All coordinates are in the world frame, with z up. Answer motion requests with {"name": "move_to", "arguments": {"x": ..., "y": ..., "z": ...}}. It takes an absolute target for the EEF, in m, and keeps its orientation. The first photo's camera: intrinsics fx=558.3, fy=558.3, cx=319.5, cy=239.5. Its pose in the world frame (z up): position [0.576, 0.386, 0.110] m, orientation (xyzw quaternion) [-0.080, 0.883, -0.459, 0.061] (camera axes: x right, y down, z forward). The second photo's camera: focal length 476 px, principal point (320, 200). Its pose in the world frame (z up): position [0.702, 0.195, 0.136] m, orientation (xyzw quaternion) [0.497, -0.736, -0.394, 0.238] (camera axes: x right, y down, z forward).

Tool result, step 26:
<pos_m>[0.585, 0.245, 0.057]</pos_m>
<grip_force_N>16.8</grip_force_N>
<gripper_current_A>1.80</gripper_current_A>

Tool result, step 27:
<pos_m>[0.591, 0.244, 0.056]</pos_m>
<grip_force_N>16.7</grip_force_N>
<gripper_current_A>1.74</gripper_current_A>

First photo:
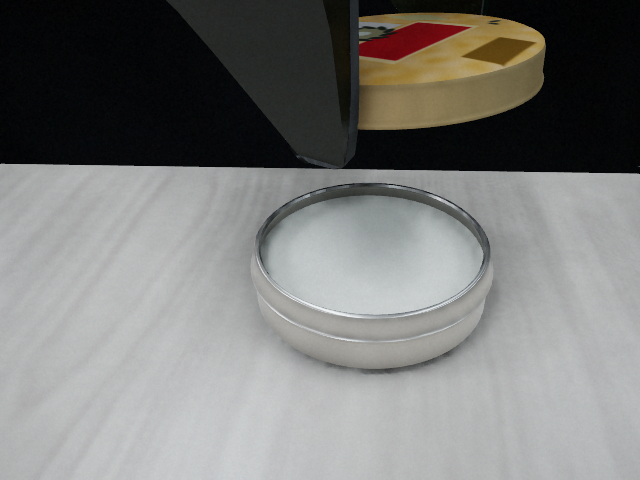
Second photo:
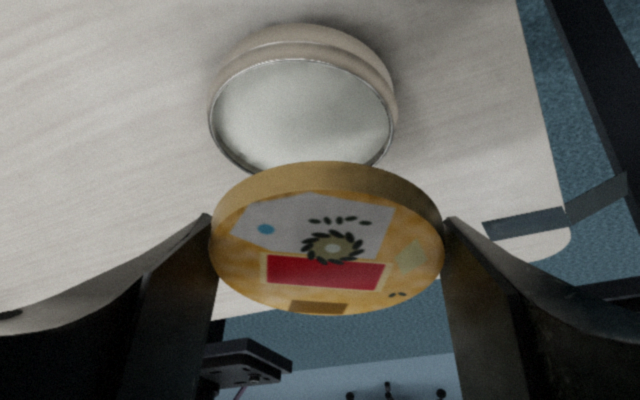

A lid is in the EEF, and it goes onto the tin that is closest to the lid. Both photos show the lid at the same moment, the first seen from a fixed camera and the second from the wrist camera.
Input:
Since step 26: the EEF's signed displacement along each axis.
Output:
[0.006, -0.001, -0.001]

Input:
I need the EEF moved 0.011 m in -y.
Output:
{"name": "move_to", "arguments": {"x": 0.591, "y": 0.233, "z": 0.056}}
